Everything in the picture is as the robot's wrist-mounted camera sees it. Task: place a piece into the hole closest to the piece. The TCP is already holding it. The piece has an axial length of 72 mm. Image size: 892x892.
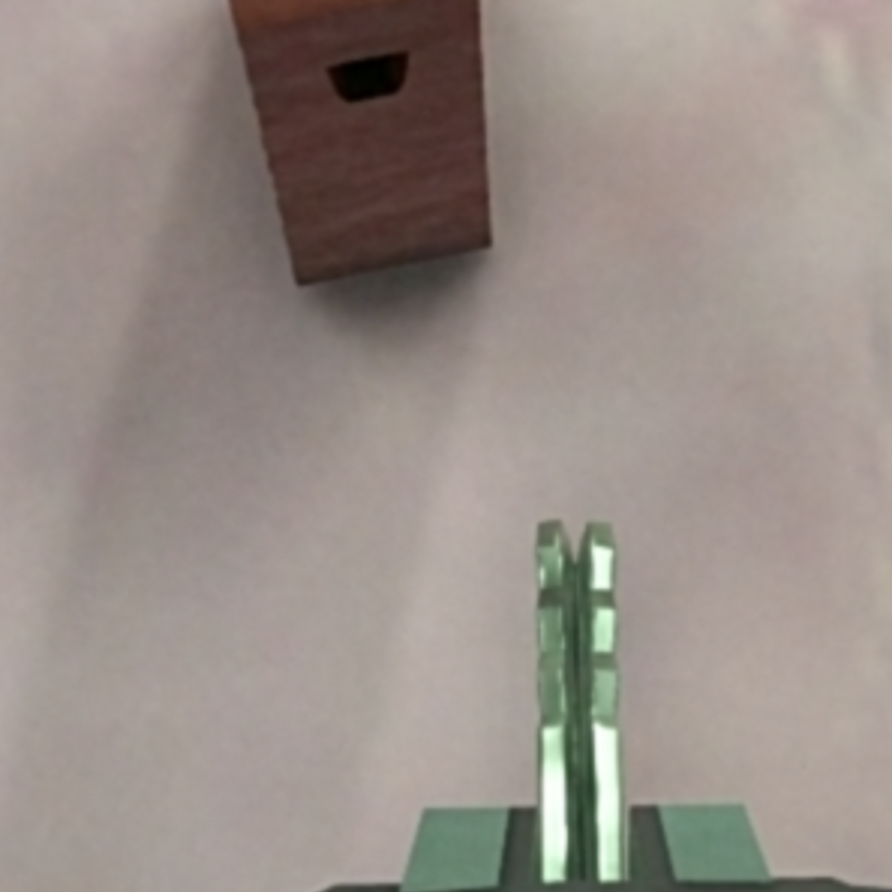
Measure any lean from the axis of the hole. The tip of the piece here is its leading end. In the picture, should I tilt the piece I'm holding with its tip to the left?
Yes

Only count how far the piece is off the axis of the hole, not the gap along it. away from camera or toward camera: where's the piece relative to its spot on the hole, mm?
away from camera, 2.8 mm

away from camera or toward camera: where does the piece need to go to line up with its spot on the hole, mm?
toward camera, 2.8 mm

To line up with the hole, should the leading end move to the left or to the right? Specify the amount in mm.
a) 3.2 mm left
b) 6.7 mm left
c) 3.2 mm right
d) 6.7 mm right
b

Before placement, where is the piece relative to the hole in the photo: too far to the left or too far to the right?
It's too far to the right.

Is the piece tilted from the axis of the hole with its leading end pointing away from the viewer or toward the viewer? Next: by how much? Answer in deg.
away, 26.0 degrees

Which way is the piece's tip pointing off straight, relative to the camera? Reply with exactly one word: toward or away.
away

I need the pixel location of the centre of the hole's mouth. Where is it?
(370, 78)

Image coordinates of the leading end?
(574, 539)

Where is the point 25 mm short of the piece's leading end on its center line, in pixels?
(580, 851)

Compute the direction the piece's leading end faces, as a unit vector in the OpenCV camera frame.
[-0.03, -0.72, 0.69]

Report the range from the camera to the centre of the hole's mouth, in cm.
20.8 cm

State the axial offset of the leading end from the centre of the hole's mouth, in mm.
34.9 mm

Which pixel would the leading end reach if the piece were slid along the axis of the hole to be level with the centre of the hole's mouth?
(466, 73)
